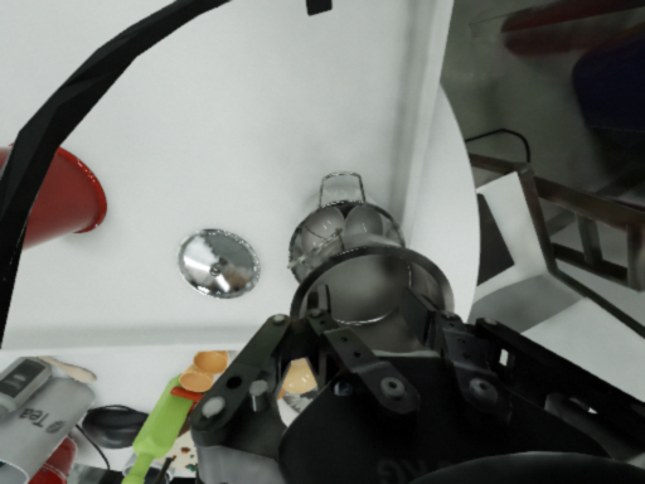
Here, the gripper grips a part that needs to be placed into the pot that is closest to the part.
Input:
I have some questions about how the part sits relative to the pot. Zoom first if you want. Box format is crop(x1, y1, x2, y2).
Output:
crop(220, 150, 480, 410)
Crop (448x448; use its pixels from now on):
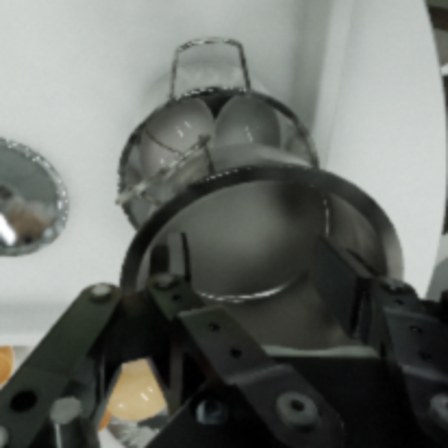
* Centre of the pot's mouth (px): (218, 186)
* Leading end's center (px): (240, 228)
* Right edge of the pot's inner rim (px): (313, 162)
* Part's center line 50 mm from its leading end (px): (264, 306)
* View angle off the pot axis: 30.8°
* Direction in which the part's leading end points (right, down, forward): [-0.02, -0.37, 0.93]
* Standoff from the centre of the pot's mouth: 1.39 cm
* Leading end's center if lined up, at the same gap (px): (222, 201)
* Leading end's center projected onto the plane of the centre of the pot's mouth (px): (235, 211)
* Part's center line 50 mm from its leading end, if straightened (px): (264, 314)

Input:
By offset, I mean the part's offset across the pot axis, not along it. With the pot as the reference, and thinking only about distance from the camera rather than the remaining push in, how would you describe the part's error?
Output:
Further from the camera than the target

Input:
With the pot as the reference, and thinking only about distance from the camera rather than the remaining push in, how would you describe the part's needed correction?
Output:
Closer to the camera

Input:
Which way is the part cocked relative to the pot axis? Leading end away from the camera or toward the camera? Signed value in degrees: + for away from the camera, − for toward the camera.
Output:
4.2

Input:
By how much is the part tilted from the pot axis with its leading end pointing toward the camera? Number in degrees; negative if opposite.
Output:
-4.2
